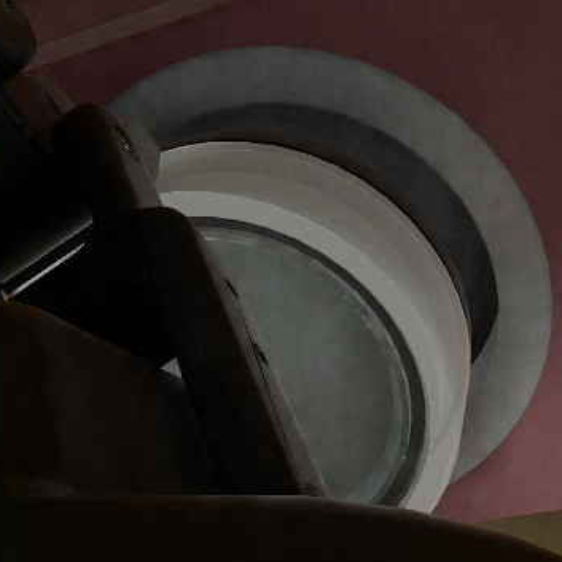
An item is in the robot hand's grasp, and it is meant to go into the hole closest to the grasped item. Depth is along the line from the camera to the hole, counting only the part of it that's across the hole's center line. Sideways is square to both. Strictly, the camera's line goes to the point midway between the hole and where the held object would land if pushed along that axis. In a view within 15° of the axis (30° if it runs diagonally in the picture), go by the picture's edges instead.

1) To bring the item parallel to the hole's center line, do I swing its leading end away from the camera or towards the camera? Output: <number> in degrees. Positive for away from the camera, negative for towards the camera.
0
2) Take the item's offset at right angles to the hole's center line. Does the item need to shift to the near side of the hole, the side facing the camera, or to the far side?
near
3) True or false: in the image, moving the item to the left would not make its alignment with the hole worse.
False
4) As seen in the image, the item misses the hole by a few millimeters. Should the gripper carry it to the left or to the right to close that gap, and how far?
To the right, 1.8 mm
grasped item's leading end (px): (263, 327)
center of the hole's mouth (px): (284, 309)
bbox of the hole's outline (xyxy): [86, 101, 498, 480]
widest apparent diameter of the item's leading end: 413 px
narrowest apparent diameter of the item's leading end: 352 px
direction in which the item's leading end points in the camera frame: [0.23, -0.48, 0.84]
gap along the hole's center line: 3.0 mm
